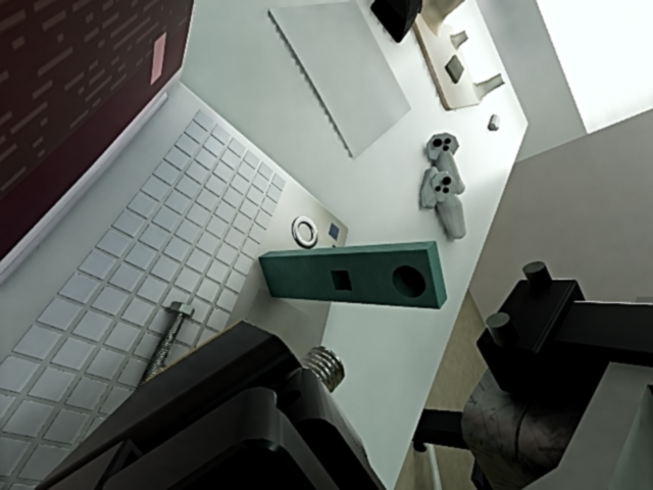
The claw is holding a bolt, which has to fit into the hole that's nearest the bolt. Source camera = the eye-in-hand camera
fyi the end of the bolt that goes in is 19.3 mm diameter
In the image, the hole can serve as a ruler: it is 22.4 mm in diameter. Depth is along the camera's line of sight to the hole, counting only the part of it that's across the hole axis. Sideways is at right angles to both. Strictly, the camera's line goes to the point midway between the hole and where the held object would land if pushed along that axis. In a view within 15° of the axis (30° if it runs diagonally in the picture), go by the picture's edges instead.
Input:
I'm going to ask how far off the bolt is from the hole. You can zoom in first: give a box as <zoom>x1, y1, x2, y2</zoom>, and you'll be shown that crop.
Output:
<zoom>270, 240, 450, 420</zoom>
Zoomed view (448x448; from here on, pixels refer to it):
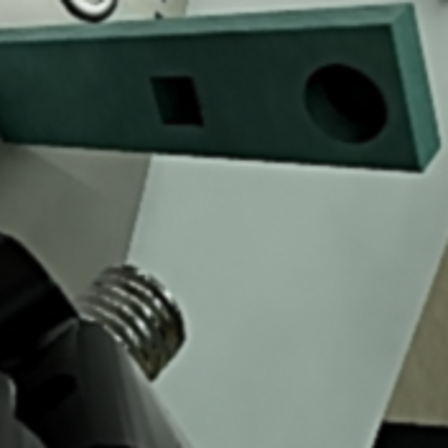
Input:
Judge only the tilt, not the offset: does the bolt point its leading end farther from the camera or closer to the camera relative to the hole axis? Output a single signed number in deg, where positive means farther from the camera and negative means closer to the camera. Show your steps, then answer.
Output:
Leading end at (147, 304)
10 mm back along its center line: (112, 342)
If it were straight, that would be at (113, 339)
The difference has a component of 2.7 px farther from the camera
At about 3.23 px/mm, that's 2.7 / 3.23 = 0.8 mm
Its back end leans asin(0.8 / 10) = 5° that way, so its leading end points closer to the camera
Answer: -5
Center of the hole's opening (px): (344, 104)
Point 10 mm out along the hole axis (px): (327, 121)
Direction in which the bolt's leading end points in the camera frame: [0.61, -0.41, 0.68]
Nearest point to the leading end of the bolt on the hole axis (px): (148, 307)
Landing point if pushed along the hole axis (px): (342, 102)
